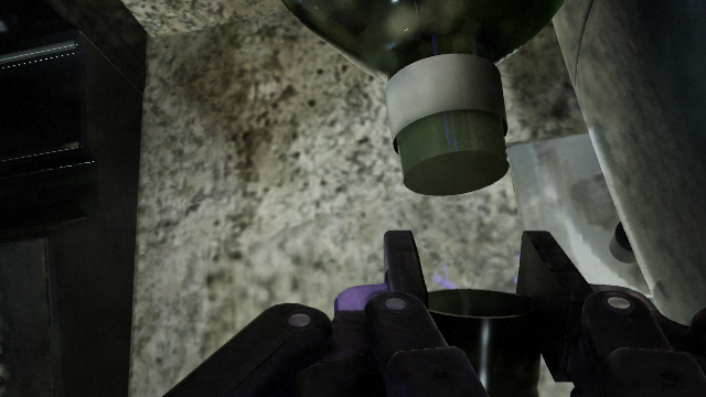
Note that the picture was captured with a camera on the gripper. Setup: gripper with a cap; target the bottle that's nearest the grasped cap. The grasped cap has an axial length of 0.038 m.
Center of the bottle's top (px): x=455, y=174
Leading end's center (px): x=475, y=301
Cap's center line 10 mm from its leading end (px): x=474, y=343
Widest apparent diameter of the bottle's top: 108 px
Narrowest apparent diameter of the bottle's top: 43 px
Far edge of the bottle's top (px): x=459, y=194
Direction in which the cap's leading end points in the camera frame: [0.01, -1.00, -0.07]
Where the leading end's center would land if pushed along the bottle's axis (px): x=455, y=175
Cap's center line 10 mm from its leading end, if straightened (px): x=482, y=344

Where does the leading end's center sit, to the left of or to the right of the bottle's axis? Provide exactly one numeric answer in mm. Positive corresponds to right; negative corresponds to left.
0

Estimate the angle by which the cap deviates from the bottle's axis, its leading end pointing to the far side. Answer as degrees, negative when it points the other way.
-25.7

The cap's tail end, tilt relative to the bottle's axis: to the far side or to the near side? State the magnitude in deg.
25.7° to the far side

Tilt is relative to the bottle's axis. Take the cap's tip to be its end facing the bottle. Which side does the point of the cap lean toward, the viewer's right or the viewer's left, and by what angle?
The viewer's right, 10.0°

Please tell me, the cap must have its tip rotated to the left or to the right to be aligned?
To the left.
